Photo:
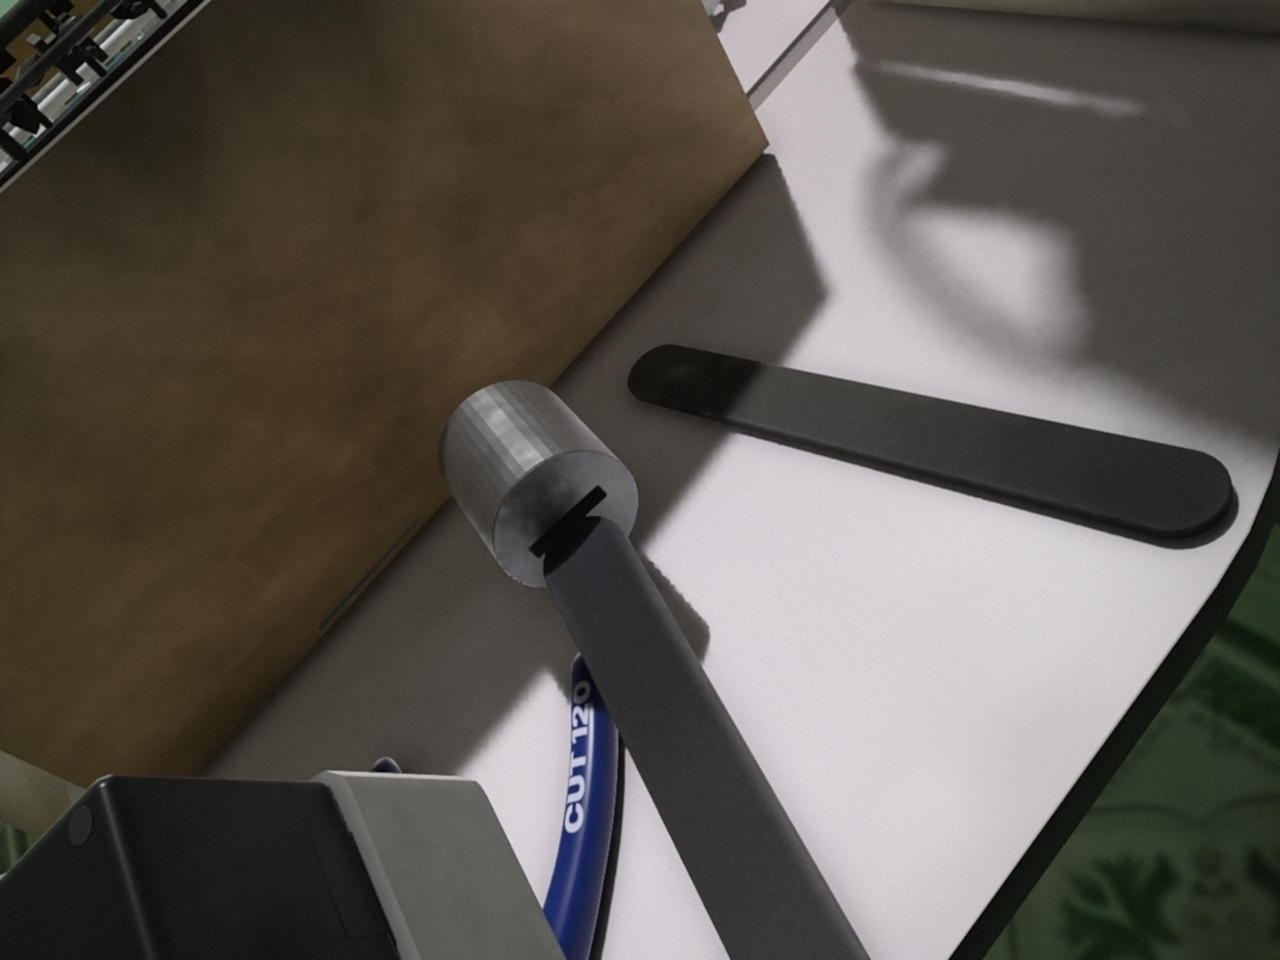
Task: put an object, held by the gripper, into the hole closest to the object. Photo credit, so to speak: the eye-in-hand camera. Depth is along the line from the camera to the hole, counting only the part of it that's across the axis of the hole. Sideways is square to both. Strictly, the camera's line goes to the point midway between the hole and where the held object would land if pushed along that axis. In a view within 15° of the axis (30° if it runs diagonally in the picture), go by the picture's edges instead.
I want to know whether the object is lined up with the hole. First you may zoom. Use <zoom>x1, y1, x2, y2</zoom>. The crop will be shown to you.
<zoom>490, 430, 840, 780</zoom>
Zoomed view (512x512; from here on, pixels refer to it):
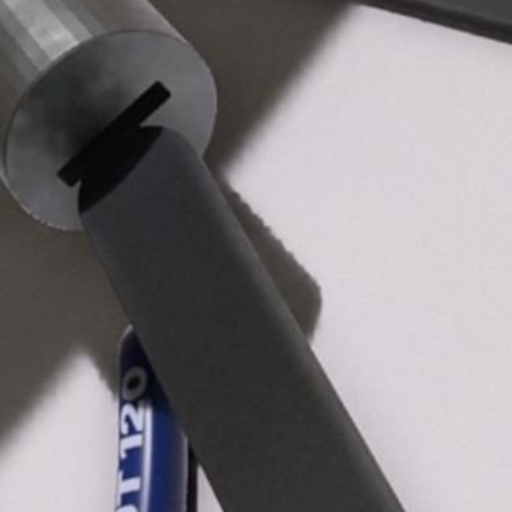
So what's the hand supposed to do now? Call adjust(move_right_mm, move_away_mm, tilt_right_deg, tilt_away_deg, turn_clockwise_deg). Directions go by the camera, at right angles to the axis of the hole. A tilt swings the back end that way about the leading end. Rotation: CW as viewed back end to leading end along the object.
adjust(0.6, -0.6, 9, -10, -1)
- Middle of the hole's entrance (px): (114, 134)
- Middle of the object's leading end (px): (116, 142)
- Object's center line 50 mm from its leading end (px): (241, 378)
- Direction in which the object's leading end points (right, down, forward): [-0.41, -0.66, 0.63]
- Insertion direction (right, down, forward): [-0.46, -0.47, 0.75]
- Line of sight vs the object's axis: 51°
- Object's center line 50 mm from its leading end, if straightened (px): (260, 320)
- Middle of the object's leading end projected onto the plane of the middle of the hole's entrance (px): (113, 138)
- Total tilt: 13°
